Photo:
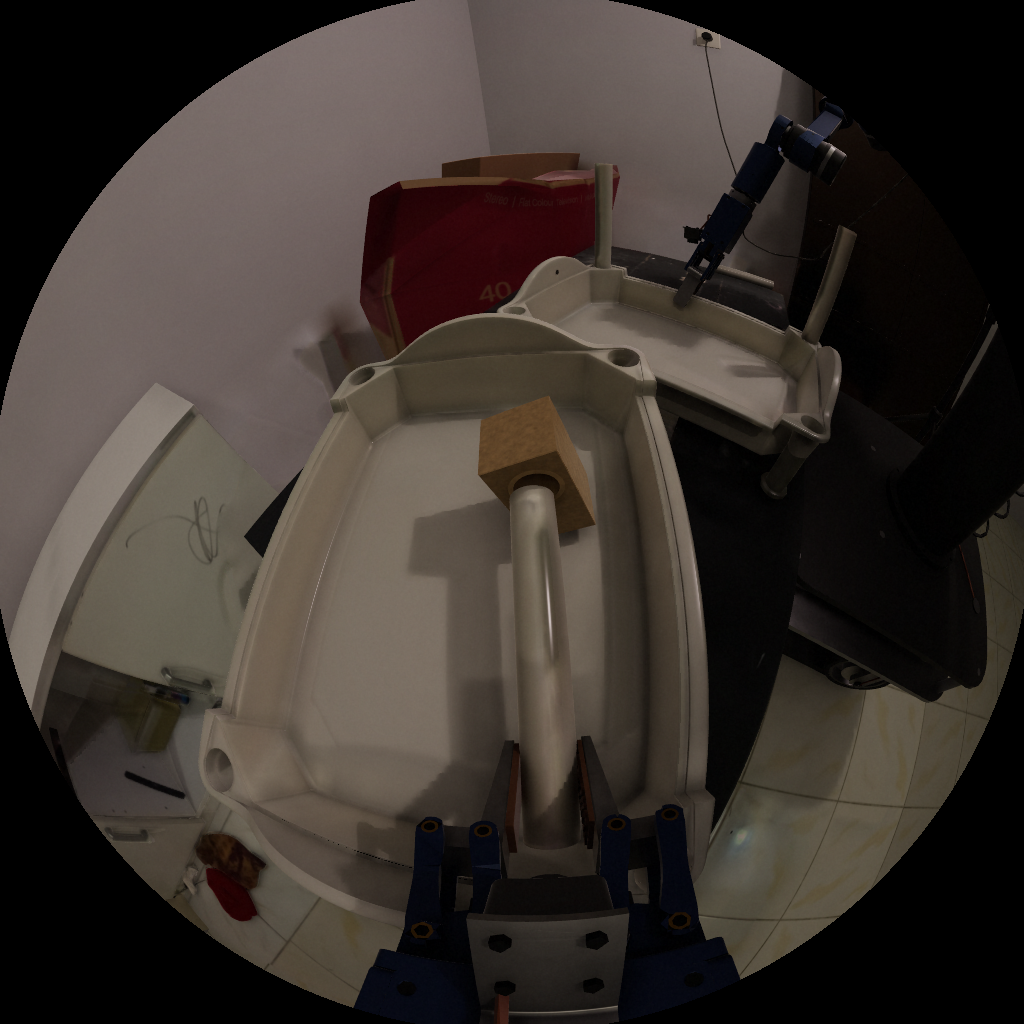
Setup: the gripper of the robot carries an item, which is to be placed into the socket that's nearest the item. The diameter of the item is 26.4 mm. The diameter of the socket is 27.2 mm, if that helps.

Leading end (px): (531, 497)
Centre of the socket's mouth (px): (536, 488)
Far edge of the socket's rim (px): (537, 501)
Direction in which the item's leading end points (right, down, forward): [-0.04, -0.85, 0.53]
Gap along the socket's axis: 2.2 mm
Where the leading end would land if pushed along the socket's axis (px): (531, 494)
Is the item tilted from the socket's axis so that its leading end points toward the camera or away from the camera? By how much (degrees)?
Toward, 2 degrees
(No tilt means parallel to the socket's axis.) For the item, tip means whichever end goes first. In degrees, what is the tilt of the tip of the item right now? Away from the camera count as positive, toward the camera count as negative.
-2°
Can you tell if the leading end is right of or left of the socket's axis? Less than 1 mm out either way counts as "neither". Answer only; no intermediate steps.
Left
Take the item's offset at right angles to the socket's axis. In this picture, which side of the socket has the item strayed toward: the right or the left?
It has strayed toward the left.
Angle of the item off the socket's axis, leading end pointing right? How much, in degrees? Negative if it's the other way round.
-1
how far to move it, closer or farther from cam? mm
closer, 6.0 mm
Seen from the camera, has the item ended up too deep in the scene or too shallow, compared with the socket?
Too deep
